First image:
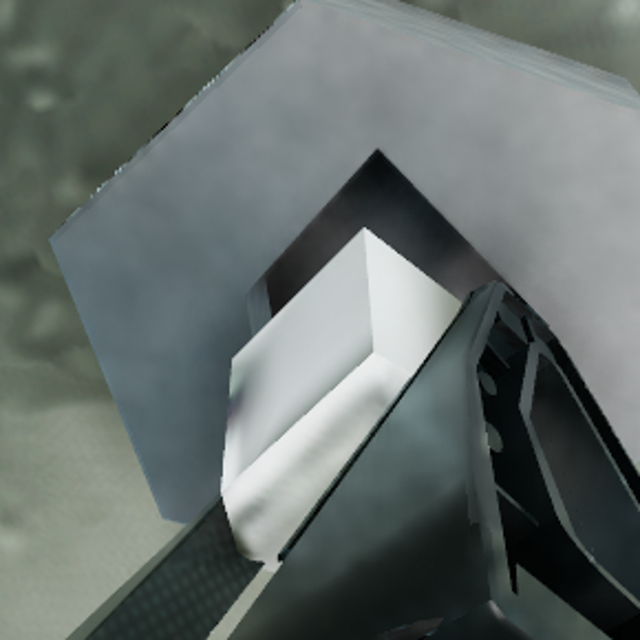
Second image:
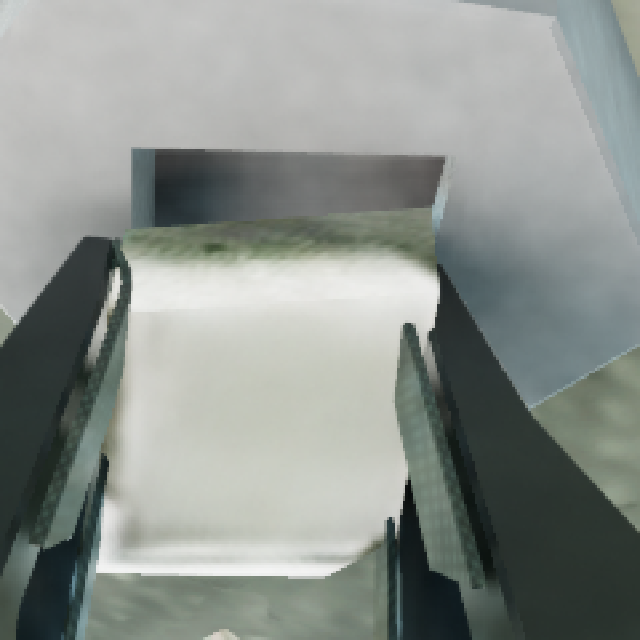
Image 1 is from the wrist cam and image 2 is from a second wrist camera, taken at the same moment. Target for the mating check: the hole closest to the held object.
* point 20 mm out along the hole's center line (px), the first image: (380, 413)
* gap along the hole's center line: 13 mm
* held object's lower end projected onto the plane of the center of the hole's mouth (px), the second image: (280, 257)
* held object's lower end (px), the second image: (262, 339)
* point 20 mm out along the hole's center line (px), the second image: (249, 389)
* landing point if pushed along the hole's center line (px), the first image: (387, 336)
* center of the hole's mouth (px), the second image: (278, 255)
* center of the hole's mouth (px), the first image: (389, 336)
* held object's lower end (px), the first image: (381, 382)
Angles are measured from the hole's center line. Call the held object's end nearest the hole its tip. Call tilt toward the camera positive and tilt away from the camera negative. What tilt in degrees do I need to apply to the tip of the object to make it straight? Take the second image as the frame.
+17°
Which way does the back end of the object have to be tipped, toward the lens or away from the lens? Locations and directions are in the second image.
Away from the lens
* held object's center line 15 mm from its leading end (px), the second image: (256, 423)
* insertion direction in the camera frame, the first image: [-0.04, -0.39, 0.92]
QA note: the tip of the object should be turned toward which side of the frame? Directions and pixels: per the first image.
Right
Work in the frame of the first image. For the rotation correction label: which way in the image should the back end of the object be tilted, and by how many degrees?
Left, 8°
